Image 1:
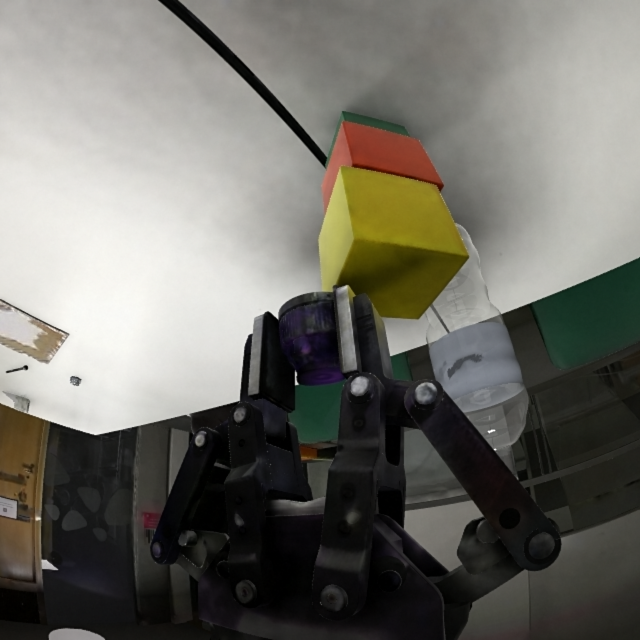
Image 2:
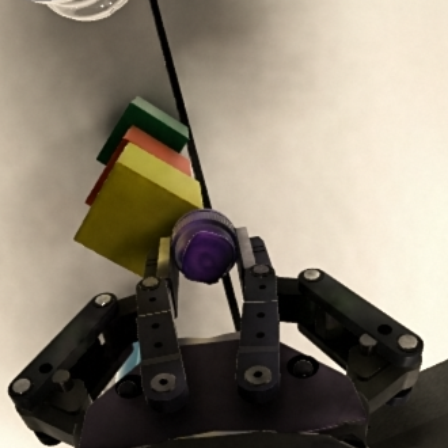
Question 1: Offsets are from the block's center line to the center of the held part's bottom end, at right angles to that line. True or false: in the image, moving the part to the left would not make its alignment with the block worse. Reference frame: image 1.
False
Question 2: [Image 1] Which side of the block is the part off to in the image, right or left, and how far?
Left, 34.0 mm
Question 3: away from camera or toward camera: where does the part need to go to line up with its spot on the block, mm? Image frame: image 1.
toward camera, 1.3 mm
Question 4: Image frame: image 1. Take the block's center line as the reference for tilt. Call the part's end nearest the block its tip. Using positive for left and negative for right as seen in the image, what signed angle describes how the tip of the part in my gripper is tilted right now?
2°
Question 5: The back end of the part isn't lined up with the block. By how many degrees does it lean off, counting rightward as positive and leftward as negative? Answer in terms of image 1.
+2°
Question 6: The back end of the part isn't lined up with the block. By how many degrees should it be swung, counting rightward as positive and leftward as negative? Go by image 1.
-2°
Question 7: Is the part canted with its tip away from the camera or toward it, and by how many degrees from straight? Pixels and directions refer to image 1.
Tip toward the camera, 4°
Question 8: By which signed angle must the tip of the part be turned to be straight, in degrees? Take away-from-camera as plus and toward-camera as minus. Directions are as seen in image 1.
+4°
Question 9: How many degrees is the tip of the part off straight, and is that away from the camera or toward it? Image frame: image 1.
4°, toward the camera
